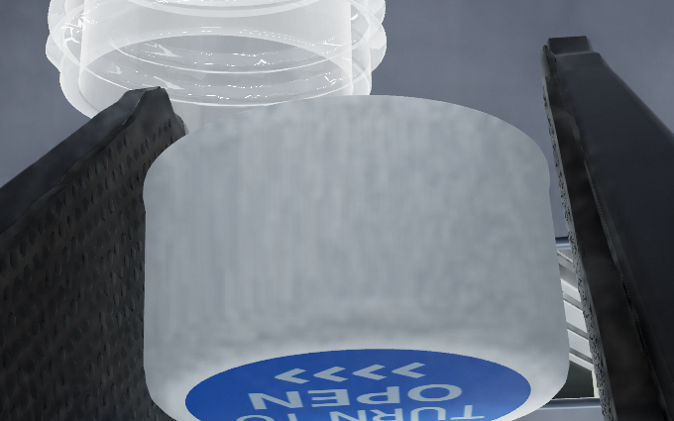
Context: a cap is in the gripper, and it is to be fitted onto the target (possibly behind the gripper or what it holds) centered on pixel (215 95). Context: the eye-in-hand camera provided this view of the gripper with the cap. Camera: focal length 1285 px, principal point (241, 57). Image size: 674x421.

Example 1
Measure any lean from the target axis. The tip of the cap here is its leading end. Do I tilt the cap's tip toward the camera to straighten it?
Yes.

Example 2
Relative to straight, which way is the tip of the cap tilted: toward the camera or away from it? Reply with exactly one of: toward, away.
away

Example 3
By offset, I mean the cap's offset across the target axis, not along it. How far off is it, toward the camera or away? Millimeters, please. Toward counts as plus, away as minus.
-0.9 mm

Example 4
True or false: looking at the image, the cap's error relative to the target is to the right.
True

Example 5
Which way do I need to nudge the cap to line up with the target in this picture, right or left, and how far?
Left, 10.1 mm

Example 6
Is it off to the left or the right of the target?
right
